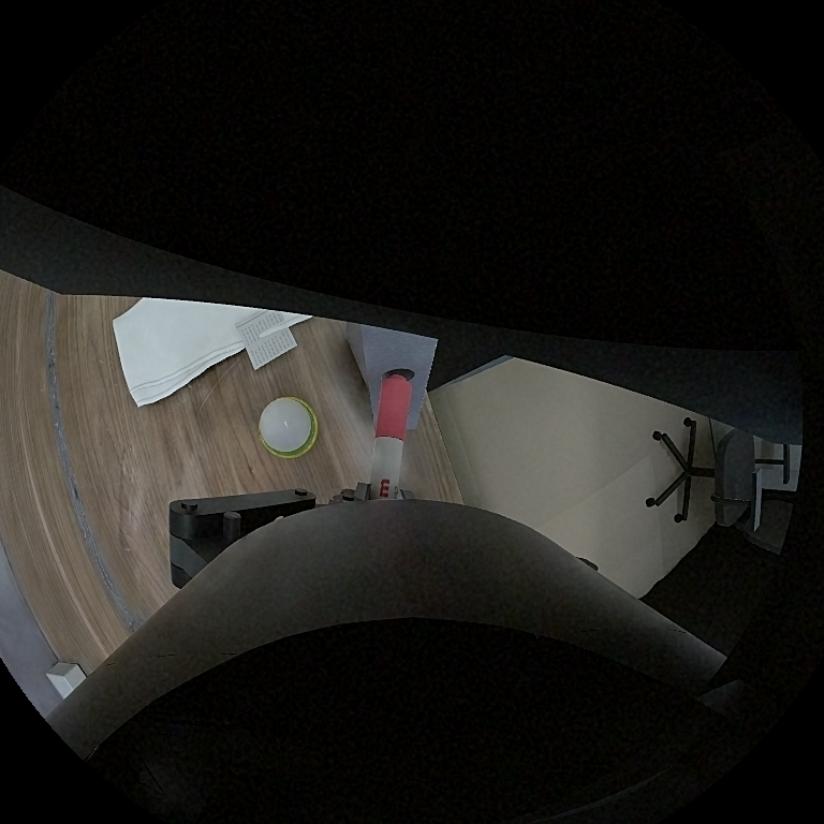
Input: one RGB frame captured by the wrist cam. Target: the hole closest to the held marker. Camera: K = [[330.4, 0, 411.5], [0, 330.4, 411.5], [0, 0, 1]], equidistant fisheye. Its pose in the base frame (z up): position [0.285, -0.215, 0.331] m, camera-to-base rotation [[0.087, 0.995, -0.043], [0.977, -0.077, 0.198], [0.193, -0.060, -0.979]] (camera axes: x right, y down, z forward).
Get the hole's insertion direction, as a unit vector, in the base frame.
[-0.96, 0.00, -0.29]
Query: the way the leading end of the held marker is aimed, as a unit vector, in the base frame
[-0.93, 0.24, -0.26]
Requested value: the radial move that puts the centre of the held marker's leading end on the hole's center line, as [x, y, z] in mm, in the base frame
[1.2, 1.0, -4.0]
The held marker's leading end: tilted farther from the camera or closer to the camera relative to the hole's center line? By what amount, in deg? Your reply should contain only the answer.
farther, 1 deg
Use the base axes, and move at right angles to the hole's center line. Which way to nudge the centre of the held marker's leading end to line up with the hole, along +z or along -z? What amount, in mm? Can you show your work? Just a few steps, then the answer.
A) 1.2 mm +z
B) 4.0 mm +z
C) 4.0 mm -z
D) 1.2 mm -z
Move right ≈ 0.2 mm, along [-0.05, 0.98, 0.17]
Move farther from the camera ≈ 4.3 mm, along [0.29, 0.18, -0.94]
z: 0.2 × 0.17 + 4.3 × -0.94 = -4.0 mm
=> C
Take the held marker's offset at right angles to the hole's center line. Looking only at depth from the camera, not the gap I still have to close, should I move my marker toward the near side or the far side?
Toward the far side.
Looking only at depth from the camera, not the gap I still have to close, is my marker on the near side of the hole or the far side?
It's on the near side.
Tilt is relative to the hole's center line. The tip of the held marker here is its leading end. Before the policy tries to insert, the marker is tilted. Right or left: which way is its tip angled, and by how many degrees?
Right, 14 degrees
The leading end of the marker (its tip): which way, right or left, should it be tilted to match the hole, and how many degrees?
Left, 14°
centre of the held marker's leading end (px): (397, 378)
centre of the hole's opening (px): (397, 376)
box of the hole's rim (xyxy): [380, 368, 414, 383]
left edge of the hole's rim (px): (381, 378)
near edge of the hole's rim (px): (396, 368)
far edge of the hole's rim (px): (398, 383)
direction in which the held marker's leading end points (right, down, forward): [0.11, -0.93, 0.34]
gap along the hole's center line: 3.1 mm
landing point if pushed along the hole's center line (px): (397, 373)
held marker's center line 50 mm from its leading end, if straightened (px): (409, 460)
